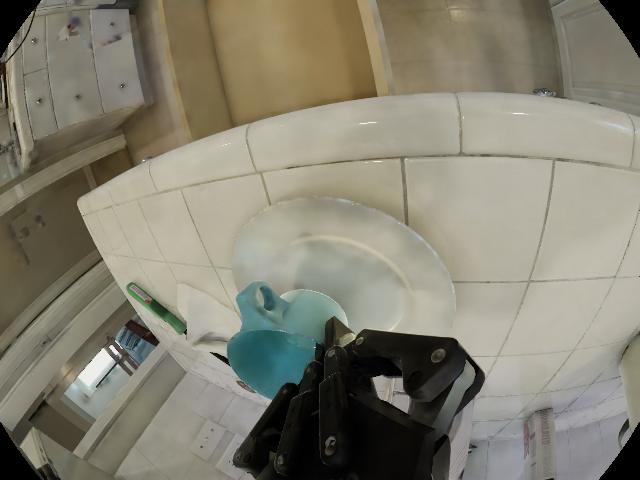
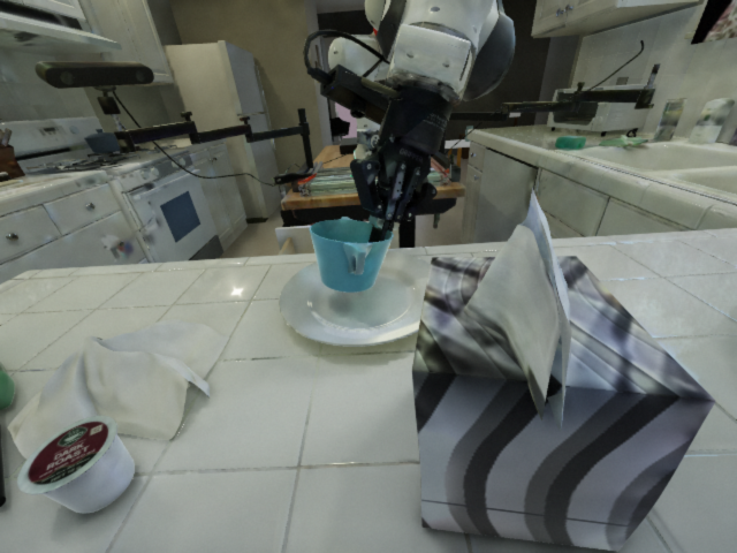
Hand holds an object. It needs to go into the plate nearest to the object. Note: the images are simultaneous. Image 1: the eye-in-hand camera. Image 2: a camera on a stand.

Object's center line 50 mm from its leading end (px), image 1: (293, 360)
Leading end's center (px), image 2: (348, 280)
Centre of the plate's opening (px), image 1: (331, 309)
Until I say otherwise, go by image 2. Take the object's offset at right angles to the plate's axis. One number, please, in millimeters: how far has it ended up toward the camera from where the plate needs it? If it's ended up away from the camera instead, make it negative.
+1.9 mm
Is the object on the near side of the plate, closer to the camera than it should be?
Yes
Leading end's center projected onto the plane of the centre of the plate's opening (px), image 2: (348, 288)
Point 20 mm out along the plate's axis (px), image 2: (361, 272)
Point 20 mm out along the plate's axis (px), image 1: (324, 326)
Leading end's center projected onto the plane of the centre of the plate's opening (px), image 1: (314, 309)
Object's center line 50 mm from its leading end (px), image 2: (350, 243)
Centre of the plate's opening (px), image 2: (362, 286)
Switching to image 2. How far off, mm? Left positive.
17.5 mm
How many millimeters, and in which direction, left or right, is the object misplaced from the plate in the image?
17.5 mm, left
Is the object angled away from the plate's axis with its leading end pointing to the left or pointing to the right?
Left
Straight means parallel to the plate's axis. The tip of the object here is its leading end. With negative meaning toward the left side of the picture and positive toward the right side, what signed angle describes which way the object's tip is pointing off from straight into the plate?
-9°
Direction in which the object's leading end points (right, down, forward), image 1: [0.21, -0.40, 0.89]
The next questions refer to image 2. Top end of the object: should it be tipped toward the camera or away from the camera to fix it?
toward
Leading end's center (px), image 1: (310, 318)
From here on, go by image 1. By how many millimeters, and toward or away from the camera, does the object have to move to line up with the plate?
11.1 mm toward the camera.
